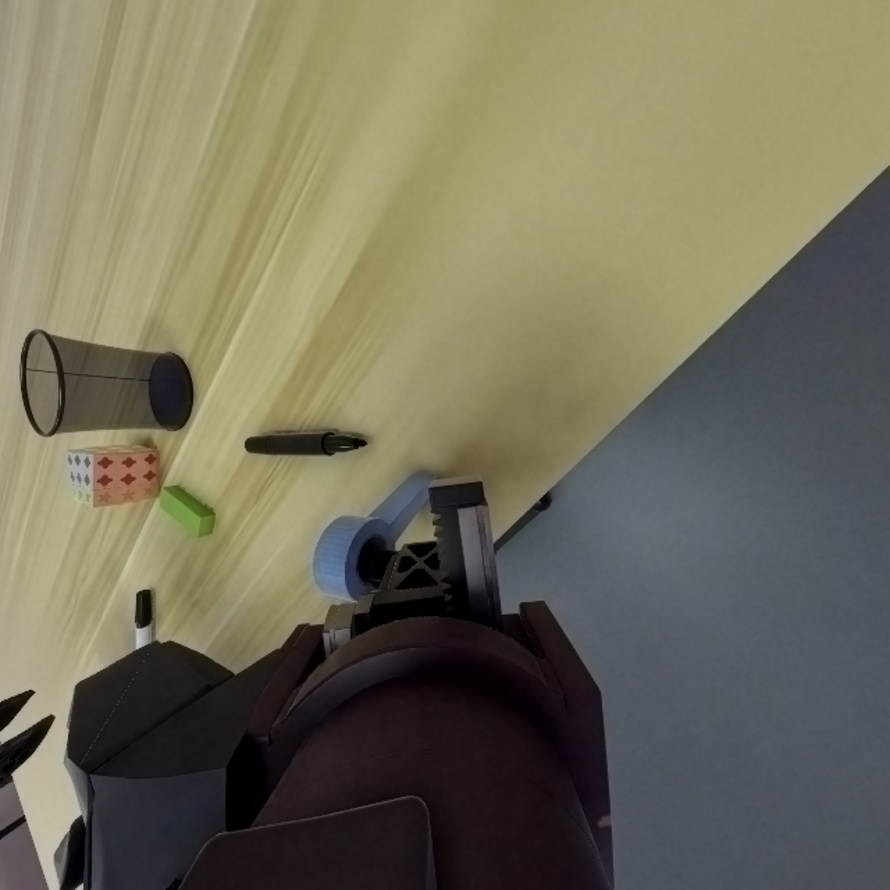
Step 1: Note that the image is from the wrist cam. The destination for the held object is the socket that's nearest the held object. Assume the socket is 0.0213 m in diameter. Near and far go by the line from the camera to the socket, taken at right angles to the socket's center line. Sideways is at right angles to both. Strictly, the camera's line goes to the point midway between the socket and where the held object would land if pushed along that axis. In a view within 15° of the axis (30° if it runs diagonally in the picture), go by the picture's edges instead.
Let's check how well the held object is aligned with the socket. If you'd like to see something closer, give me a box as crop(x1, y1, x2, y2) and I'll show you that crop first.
crop(280, 510, 420, 650)
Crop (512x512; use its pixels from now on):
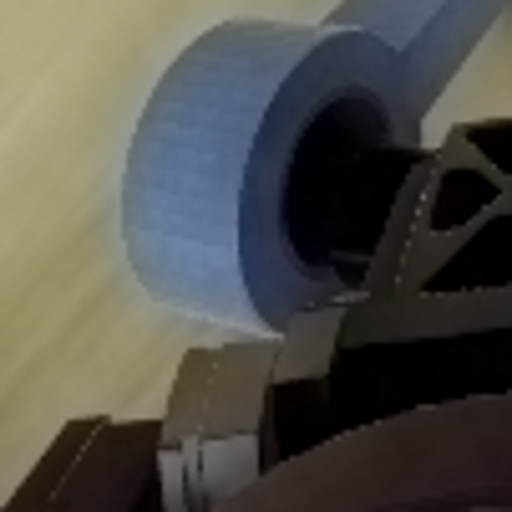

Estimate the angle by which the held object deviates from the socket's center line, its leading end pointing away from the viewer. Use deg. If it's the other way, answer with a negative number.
4

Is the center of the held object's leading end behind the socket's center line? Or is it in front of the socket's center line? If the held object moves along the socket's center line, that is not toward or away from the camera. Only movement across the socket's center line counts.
Behind

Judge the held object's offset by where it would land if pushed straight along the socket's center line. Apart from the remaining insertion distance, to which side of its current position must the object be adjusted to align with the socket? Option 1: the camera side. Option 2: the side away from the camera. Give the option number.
1
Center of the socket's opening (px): (340, 180)
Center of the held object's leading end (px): (372, 216)
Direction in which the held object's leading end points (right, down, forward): [-0.88, 0.08, 0.47]
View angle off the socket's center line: 54°
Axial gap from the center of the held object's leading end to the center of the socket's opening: 0.003 m
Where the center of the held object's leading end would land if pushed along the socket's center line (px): (356, 213)
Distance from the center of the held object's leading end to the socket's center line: 0.006 m
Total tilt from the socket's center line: 5°
